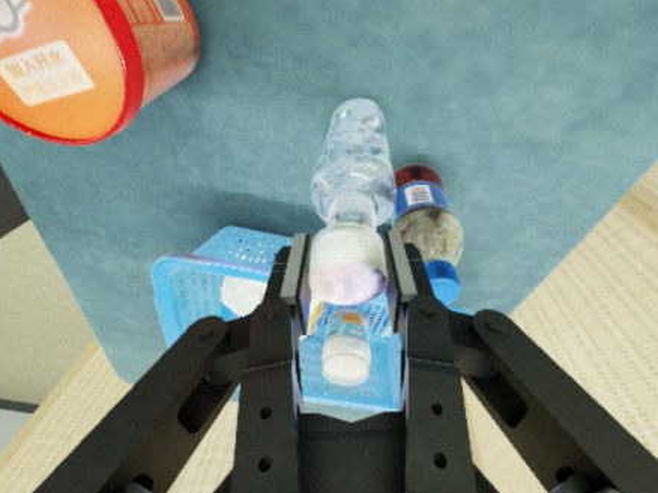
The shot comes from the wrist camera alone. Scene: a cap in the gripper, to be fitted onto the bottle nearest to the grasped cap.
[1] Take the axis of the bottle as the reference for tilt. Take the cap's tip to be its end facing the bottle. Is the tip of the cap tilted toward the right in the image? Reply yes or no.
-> no

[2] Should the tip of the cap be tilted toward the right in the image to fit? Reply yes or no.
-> yes

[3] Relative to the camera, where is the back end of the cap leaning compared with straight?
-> Away from the camera

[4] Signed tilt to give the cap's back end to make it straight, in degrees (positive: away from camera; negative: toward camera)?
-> -7°

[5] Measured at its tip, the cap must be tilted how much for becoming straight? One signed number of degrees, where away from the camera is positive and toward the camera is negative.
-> +7°

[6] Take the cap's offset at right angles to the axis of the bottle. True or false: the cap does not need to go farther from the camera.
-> False
